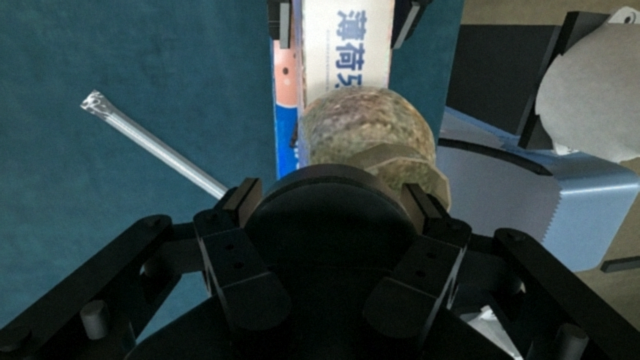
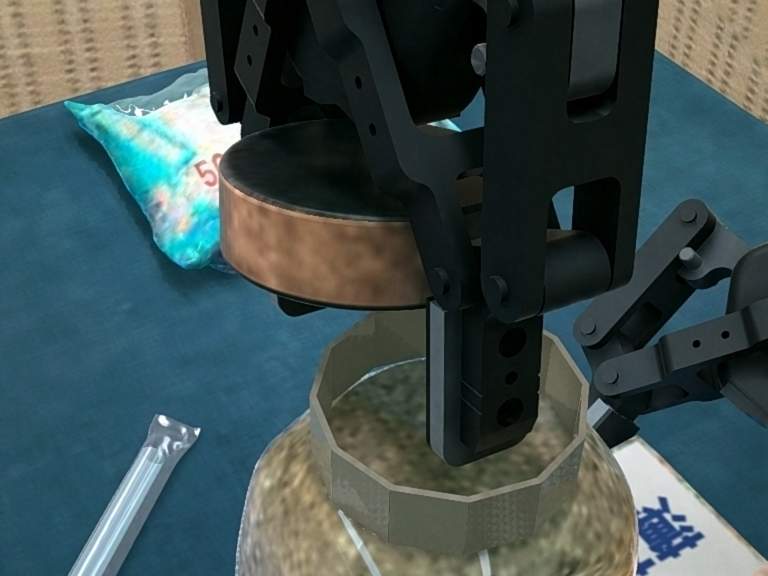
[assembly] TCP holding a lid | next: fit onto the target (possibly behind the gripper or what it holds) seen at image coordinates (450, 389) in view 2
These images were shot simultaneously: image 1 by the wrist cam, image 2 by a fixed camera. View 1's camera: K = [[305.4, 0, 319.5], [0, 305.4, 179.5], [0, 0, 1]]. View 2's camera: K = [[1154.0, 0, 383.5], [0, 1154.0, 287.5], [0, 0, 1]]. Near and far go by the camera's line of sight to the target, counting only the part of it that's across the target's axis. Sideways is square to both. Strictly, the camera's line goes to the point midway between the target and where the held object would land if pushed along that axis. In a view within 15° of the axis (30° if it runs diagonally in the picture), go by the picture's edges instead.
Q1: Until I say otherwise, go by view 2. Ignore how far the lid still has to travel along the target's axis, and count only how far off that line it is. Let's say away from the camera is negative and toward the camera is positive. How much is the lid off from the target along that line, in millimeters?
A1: -28.8 mm

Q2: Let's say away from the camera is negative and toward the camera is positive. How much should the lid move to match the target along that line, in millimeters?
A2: +28.8 mm

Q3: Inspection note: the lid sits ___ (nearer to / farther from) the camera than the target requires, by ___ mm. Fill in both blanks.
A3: Farther from, 28.8 mm

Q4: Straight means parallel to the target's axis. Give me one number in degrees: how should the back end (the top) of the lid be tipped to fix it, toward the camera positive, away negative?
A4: +16°

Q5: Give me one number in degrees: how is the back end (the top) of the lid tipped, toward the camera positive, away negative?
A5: -16°

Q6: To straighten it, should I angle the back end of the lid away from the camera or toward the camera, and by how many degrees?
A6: Toward the camera, 16 degrees

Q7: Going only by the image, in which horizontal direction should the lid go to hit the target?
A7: Rightward

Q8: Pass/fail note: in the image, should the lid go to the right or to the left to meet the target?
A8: To the right

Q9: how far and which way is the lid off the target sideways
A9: 18.8 mm left
